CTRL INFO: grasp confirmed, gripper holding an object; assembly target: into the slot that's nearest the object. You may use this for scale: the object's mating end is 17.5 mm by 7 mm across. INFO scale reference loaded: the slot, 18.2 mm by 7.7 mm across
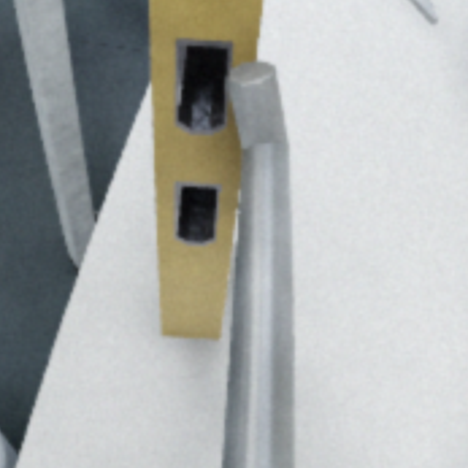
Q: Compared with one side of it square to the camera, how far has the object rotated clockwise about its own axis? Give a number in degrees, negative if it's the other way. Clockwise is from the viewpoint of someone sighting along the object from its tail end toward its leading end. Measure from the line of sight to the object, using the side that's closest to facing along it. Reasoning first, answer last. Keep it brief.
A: Across its leading end, its midline runs from [240, 111] to [282, 106]
Square to the camera, that would run from [239, 108] to [282, 110]
So it's rolled about 10° counterclockwise
=> -10
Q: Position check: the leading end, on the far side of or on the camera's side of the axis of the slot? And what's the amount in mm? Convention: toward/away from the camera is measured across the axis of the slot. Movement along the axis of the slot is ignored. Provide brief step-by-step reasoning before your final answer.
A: Leading end at [261, 109], slot at [202, 90]
Gap along the axis ≈ 4.7 mm
Pushed straight in, it lands at [261, 89]
Its miss has a component of 3.5 px towards the camera
Scale that way ≈ 4.59 px/mm
Offset = 3.5 / 4.59 = 0.8 mm
=> Camera's side, 0.8 mm
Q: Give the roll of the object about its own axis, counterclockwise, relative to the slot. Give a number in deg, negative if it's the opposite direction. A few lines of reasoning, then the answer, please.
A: Across its leading end, its midline runs from [240, 111] to [282, 106]
Matched to the slot, that would run from [240, 107] to [282, 111]
So it's rolled about 15° counterclockwise
=> 15
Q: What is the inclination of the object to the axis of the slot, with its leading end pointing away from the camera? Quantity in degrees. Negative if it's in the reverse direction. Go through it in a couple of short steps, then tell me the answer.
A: If it were straight, the object would be seen about 43° from end-on
It's seen about 31° from end-on
Its tail end leans 43 - 31 = 12° towards the camera, so its leading end points away from the camera
=> 12
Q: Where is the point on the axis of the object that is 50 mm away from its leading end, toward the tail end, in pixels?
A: [253, 371]
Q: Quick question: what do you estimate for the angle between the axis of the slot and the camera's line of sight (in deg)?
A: 42°
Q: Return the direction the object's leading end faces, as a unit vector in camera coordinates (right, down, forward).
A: [0.07, -0.77, 0.64]
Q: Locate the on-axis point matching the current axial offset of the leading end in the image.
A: [200, 110]
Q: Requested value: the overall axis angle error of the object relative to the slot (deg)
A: 12°
